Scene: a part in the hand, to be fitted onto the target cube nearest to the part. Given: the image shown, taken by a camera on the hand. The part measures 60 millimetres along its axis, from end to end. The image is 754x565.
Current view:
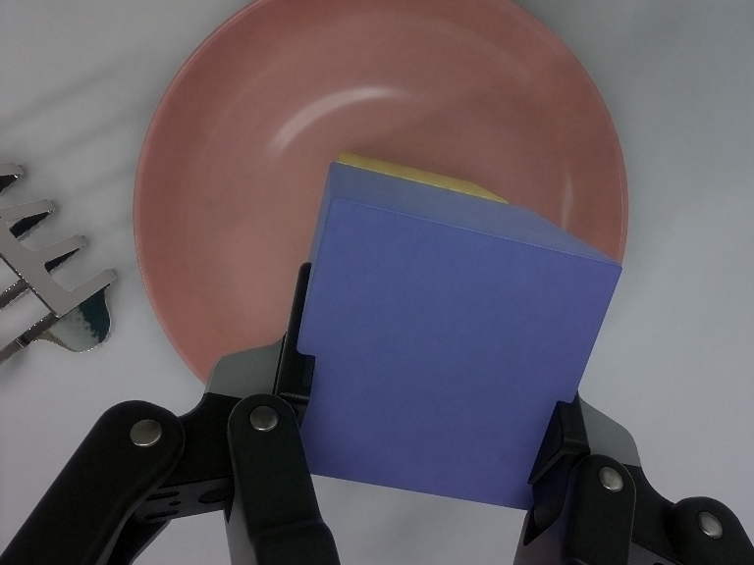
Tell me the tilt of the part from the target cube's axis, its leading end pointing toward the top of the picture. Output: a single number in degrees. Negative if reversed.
2

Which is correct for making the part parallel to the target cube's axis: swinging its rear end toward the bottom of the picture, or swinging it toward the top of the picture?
Up

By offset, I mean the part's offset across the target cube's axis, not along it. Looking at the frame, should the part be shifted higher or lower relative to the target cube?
Lower

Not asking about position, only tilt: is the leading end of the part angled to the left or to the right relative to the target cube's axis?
Left
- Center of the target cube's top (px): [402, 268]
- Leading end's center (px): [406, 282]
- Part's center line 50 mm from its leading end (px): [433, 350]
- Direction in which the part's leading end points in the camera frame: [-0.07, -0.30, 0.95]

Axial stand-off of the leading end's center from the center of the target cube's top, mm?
Can't tell exactly from nearly end-on: roughly 12 to 34 mm. A side view would settle it.
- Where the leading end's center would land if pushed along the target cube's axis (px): [398, 261]
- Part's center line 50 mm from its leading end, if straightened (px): [428, 342]
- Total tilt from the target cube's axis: 3°
